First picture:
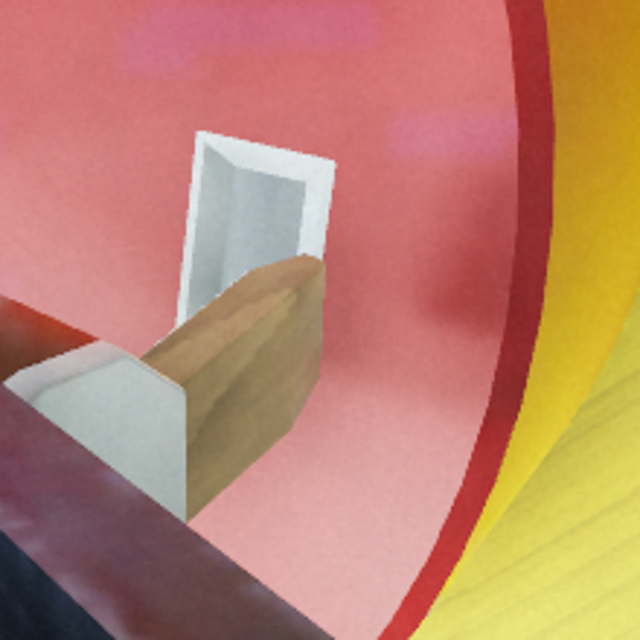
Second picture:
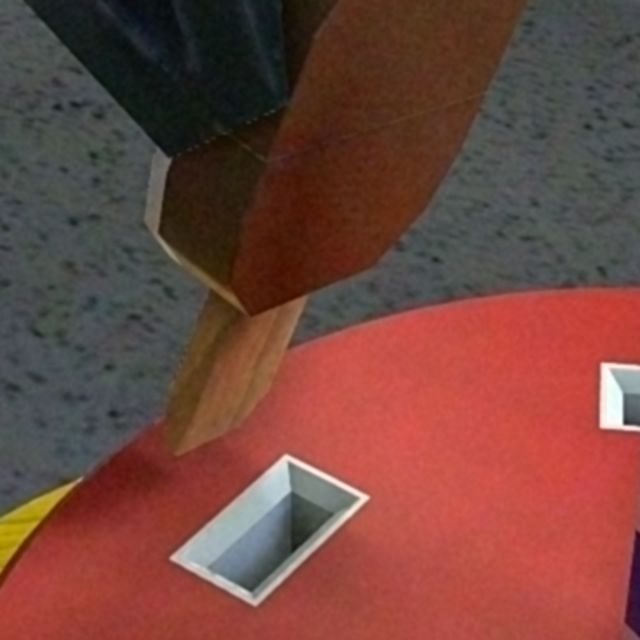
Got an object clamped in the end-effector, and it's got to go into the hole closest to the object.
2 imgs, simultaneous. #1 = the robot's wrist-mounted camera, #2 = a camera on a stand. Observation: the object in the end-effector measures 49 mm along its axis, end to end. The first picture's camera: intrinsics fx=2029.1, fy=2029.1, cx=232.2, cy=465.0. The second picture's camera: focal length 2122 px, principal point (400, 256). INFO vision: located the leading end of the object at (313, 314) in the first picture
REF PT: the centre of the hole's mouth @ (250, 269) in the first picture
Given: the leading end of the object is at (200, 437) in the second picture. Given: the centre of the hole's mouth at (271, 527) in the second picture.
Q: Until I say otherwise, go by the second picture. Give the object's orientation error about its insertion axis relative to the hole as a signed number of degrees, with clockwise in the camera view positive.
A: 2.6°
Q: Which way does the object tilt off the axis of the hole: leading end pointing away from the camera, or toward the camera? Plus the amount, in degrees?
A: 4.9° toward
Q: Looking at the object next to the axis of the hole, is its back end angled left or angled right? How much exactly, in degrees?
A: 19.7° right
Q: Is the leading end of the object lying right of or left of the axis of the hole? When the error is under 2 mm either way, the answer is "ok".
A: left
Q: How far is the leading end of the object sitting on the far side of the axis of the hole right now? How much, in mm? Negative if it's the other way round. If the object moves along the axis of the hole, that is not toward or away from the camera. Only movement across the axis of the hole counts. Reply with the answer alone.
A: 3
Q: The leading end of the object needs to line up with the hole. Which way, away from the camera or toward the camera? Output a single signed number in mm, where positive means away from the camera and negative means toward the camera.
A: -3
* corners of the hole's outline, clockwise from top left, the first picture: (213, 153), (314, 176), (286, 382), (190, 357)
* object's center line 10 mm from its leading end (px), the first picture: (197, 413)
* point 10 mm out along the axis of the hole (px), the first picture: (176, 321)
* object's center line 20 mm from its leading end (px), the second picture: (291, 216)
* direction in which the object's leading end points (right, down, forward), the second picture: [-0.36, 0.81, 0.47]
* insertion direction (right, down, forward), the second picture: [-0.03, 0.80, 0.60]
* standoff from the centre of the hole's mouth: 6 mm
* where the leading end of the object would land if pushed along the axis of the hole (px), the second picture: (203, 499)
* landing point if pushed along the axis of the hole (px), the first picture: (354, 282)
